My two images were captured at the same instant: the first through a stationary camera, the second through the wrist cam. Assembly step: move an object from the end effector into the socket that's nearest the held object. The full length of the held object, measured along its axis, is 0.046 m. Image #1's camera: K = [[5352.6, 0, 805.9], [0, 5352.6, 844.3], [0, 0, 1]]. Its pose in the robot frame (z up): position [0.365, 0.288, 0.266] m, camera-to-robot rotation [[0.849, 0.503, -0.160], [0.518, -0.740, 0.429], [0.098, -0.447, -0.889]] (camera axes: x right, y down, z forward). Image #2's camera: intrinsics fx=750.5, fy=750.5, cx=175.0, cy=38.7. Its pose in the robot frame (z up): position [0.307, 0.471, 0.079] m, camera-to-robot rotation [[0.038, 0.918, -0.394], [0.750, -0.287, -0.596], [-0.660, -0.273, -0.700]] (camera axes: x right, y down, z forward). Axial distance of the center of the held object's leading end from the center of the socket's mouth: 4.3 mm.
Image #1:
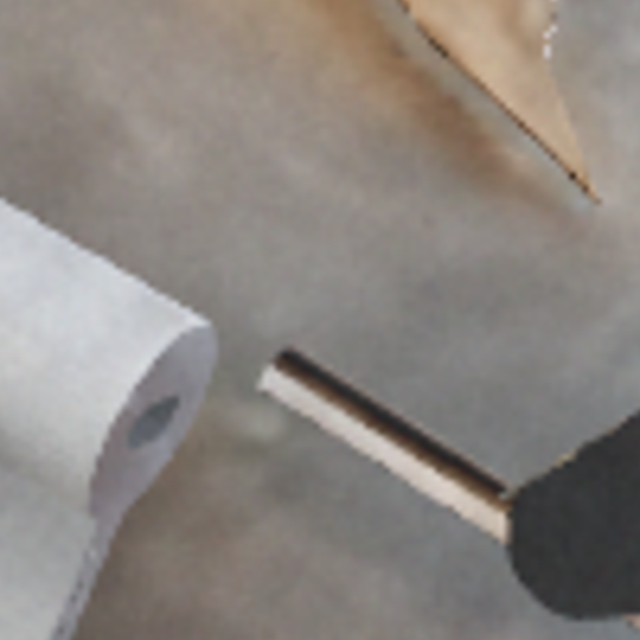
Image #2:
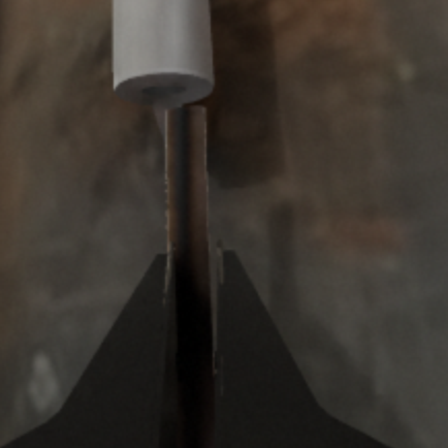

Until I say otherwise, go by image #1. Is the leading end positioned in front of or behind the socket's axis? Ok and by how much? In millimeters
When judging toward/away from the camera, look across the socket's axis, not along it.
0.1 mm behind
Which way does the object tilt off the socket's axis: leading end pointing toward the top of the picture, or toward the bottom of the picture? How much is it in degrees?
2° up
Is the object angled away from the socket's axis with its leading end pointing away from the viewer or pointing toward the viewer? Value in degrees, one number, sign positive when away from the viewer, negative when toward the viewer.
0
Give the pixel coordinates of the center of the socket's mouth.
(152, 423)
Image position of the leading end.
(274, 364)
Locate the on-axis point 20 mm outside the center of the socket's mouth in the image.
(459, 604)
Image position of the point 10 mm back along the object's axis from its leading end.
(426, 459)
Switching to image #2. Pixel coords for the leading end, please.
(184, 108)
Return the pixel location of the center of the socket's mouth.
(163, 90)
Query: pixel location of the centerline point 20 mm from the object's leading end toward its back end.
(192, 289)
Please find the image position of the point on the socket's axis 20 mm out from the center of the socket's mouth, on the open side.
(169, 255)
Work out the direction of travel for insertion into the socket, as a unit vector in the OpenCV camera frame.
[-0.04, -0.92, 0.39]
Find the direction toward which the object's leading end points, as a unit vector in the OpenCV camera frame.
[-0.03, -0.93, 0.37]
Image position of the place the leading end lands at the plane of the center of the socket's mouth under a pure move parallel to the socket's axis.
(183, 73)
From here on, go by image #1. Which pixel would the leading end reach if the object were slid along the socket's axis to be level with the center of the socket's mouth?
(209, 326)
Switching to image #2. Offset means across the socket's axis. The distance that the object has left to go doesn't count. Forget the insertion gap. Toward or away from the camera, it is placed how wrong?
Too much toward the camera
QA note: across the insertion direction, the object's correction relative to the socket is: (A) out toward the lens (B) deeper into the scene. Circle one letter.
B
